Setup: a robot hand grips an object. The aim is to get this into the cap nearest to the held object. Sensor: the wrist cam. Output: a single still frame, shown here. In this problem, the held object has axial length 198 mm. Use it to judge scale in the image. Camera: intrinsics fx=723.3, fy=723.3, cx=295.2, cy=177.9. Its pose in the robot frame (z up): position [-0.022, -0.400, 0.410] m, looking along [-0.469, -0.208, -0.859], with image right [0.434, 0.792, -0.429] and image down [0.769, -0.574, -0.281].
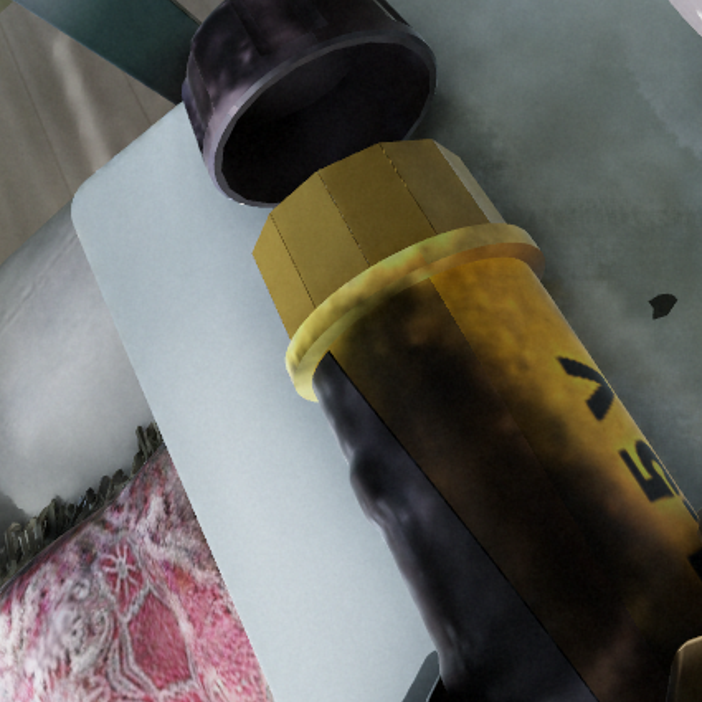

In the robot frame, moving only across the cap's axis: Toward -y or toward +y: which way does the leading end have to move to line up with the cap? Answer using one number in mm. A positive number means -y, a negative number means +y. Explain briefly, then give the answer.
Move to the right ≈ 4.0 mm, along [0.01, 0.99, -0.17]
Move further from the camera ≈ -5.5 mm, along [0.04, -0.17, -0.98]
y: 4.0 × 0.99 + -5.5 × -0.17 = 4.9 mm
=> -4.9
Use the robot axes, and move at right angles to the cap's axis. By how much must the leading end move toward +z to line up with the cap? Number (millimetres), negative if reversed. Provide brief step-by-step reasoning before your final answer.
Move to the right ≈ 4.0 mm, along [0.01, 0.99, -0.17]
Move further from the camera ≈ -5.5 mm, along [0.04, -0.17, -0.98]
z: 4.0 × -0.17 + -5.5 × -0.98 = 4.7 mm
=> 4.7
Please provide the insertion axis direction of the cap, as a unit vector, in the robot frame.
[-1.00, 0.00, -0.04]
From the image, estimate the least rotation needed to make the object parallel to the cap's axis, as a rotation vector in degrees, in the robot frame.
[0, 4, 0]
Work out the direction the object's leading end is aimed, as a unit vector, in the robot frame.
[-0.99, 0.00, -0.11]
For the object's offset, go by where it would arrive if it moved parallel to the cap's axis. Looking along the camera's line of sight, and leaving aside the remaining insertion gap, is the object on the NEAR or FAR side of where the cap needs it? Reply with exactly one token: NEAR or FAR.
FAR
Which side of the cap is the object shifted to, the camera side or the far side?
The far side, 5.5 mm.
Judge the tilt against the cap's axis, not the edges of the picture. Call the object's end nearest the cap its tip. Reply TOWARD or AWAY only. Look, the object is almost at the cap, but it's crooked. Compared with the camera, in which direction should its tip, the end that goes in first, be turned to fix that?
TOWARD
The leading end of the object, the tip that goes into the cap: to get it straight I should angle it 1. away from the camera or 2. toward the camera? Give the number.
2
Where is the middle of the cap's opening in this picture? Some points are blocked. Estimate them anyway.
[329, 130]
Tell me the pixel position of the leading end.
[359, 219]
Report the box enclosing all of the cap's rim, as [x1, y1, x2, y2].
[221, 41, 429, 203]
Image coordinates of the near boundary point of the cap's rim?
[294, 68]
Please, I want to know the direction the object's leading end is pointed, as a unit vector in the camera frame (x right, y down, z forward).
[-0.39, -0.73, 0.56]
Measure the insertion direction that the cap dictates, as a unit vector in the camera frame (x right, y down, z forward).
[-0.42, -0.76, 0.50]
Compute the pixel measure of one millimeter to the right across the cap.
4.9
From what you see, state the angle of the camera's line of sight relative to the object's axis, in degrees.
61°
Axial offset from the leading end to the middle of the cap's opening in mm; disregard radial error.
18.3 mm
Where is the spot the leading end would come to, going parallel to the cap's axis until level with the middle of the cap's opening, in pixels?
[319, 151]
